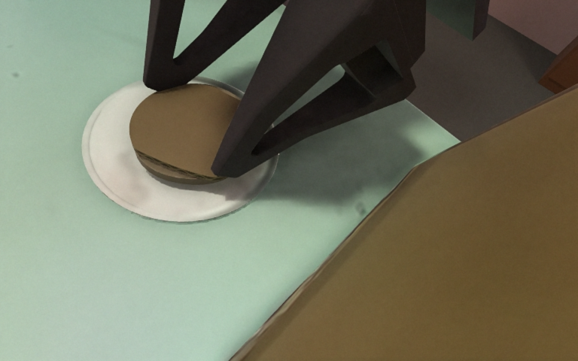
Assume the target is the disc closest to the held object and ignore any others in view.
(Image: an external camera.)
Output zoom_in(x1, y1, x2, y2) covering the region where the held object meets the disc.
zoom_in(80, 20, 350, 290)
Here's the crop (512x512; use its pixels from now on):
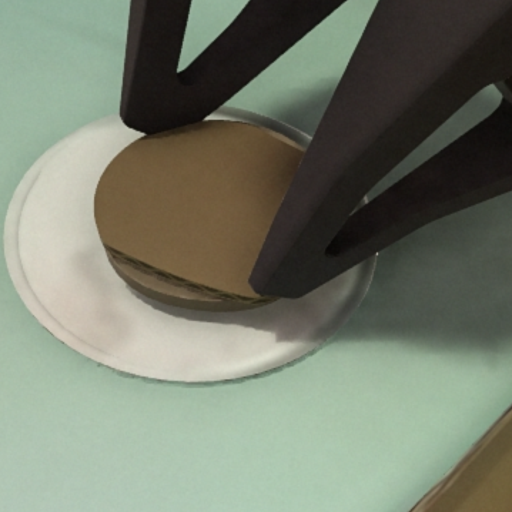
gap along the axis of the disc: 1.5 mm
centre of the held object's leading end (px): [223, 210]
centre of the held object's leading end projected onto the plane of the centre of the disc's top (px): [224, 214]
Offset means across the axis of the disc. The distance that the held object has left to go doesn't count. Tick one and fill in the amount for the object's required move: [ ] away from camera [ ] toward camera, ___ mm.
Away from camera, 4.5 mm
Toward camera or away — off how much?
4.5 mm toward the camera.
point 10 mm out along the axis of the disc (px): [219, 168]
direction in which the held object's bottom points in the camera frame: [-0.22, 0.54, 0.81]
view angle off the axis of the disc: 42°
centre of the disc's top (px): [220, 200]
